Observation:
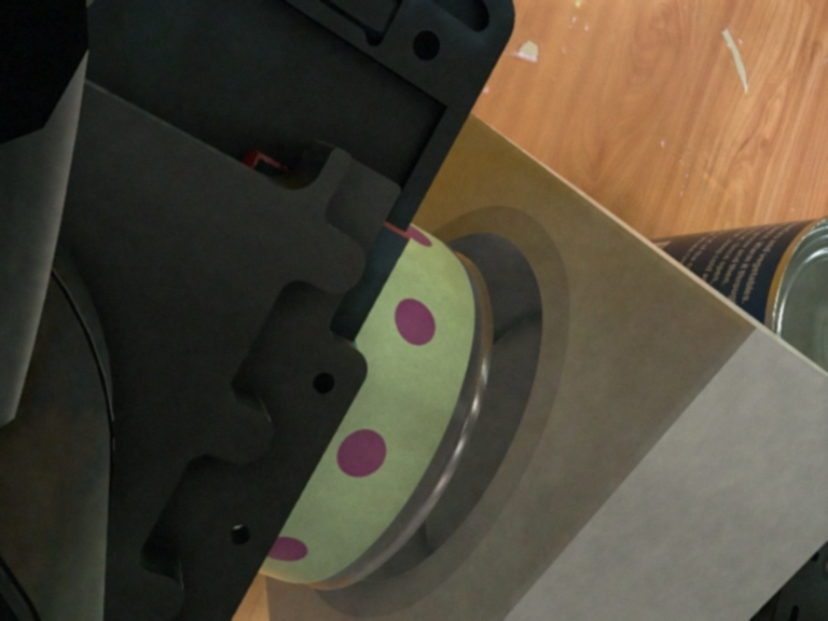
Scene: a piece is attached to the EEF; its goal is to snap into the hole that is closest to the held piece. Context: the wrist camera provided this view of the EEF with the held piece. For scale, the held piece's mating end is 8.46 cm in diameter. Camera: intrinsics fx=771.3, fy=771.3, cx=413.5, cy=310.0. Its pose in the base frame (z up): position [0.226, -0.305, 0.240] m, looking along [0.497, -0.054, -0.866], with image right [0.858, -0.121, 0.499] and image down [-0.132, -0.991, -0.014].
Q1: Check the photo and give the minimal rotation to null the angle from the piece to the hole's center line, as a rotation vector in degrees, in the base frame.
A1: [0, 0, 1]
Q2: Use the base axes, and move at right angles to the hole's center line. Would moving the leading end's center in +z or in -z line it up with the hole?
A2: +z
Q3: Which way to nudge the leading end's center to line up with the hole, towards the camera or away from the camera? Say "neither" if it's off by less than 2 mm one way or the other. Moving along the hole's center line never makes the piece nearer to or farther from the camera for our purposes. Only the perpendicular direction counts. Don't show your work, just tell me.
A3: Towards
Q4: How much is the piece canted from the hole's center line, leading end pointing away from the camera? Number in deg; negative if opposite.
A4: -0.3
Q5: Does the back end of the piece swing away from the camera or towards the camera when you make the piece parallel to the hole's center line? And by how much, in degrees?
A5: 0.3° towards
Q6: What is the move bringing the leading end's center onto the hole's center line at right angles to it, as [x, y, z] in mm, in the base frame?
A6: [3.3, 5.1, 4.4]
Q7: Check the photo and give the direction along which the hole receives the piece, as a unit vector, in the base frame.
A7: [0.84, -0.54, 0.00]
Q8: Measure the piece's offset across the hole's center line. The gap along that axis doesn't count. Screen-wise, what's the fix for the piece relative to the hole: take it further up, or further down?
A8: Take it further up on the screen.
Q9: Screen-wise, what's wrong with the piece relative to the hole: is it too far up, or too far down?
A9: It's too far down on the screen.
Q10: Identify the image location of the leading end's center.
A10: (375, 409)
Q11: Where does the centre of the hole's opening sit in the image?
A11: (411, 394)
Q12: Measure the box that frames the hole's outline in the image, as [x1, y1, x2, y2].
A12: [311, 233, 542, 581]
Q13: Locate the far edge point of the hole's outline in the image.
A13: (342, 366)
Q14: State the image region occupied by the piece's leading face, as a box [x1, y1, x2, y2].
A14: [281, 253, 495, 591]
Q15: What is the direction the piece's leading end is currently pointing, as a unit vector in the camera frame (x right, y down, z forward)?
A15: [0.78, 0.44, 0.44]
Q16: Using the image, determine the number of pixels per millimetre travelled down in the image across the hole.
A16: 4.2
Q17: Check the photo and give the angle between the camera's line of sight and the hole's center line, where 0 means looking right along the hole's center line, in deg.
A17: 60.8
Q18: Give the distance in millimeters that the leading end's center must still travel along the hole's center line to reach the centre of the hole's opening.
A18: 5 mm
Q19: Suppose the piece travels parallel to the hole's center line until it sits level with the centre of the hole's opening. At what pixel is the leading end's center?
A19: (392, 416)
